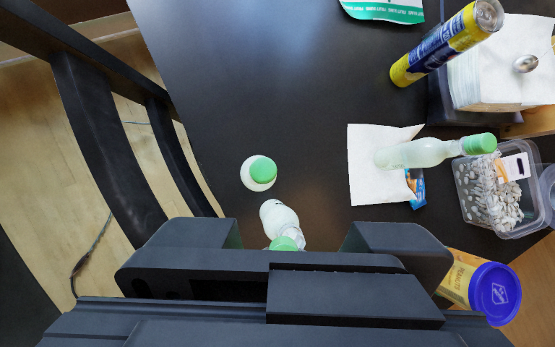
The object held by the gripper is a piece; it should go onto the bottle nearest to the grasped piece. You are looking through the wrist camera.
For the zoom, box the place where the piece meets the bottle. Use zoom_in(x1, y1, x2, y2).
zoom_in(220, 210, 320, 310)
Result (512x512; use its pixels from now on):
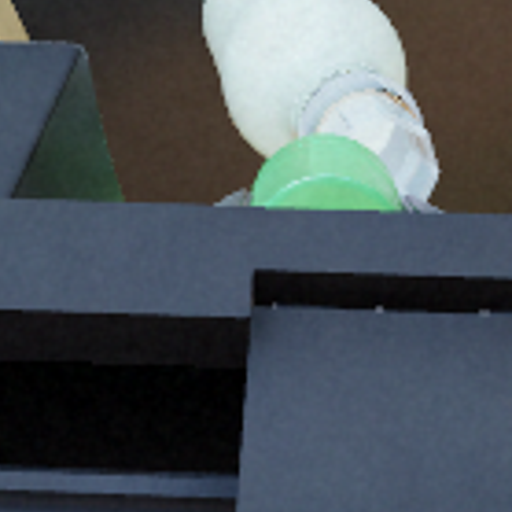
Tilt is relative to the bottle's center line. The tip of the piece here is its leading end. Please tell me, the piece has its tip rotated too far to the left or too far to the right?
Too far to the right.
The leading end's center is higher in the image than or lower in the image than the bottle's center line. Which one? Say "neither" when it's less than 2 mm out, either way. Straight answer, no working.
Lower
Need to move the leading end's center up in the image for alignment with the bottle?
Yes
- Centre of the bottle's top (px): (385, 170)
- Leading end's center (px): (324, 208)
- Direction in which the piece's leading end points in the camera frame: [0.01, 0.01, 1.00]
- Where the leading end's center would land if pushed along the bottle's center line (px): (315, 188)
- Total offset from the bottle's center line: 13.4 mm
